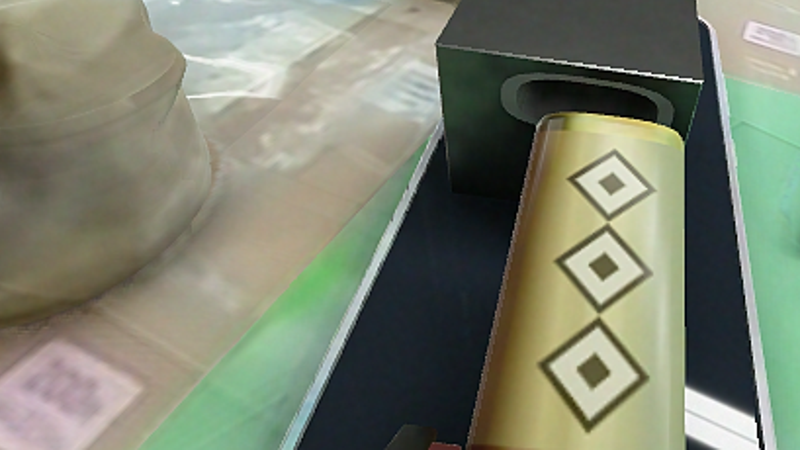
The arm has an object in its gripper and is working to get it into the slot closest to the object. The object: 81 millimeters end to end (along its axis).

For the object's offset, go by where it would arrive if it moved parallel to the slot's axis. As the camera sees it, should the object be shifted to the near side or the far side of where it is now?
the far side
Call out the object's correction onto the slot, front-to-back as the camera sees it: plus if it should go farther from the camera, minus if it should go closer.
+6.1 mm
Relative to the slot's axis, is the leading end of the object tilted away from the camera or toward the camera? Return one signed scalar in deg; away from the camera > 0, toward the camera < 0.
-10
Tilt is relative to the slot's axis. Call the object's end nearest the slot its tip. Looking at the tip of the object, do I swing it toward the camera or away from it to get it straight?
Away
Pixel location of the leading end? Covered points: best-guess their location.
(610, 129)
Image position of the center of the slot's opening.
(586, 107)
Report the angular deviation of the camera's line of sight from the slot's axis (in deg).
40 degrees
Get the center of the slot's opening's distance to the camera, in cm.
10.3 cm
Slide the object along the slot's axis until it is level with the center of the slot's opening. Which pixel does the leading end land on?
(615, 85)
